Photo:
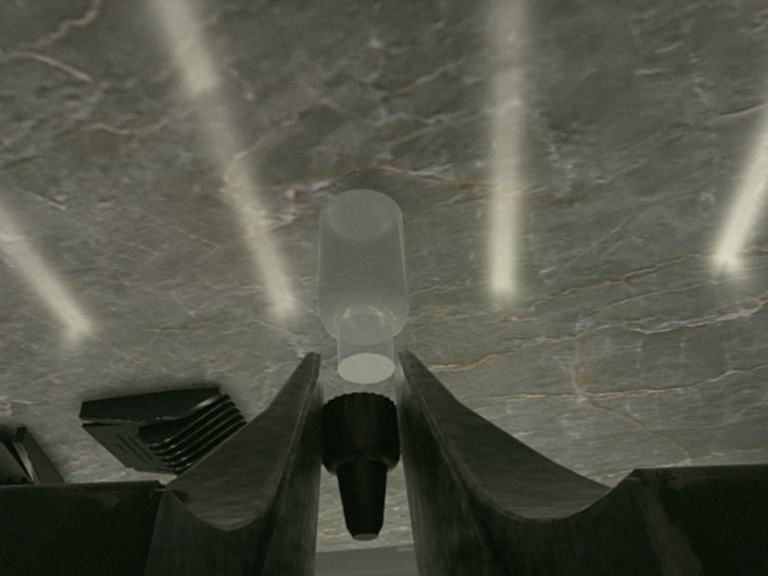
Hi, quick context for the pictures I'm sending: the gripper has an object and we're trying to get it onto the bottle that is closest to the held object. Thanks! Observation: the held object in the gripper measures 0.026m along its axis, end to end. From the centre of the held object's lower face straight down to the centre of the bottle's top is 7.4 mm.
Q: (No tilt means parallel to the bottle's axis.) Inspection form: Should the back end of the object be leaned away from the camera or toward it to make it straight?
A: The back end should be leaned 2° toward the camera.
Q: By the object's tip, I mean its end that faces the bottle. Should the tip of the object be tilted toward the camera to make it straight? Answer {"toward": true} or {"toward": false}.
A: {"toward": false}
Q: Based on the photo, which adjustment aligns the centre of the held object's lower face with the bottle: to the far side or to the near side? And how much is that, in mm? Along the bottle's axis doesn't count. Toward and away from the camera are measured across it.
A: near side, 3 mm
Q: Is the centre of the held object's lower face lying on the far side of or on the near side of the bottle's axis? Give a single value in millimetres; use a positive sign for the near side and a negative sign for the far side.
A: -3
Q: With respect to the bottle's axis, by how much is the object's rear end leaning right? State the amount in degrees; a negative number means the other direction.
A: 1
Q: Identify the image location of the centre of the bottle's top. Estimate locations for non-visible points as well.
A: (366, 368)
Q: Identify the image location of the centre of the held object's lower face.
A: (358, 409)
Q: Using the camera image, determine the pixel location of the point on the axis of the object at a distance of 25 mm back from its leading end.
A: (365, 534)
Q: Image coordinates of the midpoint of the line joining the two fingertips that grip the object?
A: (356, 341)
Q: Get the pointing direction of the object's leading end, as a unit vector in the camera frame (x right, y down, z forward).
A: [-0.07, -0.81, 0.59]
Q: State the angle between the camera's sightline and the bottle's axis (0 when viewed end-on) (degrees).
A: 58°
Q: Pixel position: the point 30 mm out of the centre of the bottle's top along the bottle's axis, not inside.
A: (371, 512)
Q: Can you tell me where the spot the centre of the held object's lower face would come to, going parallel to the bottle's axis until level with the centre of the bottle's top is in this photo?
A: (357, 377)
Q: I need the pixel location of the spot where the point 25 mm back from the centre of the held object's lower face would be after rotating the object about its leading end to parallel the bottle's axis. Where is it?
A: (361, 533)
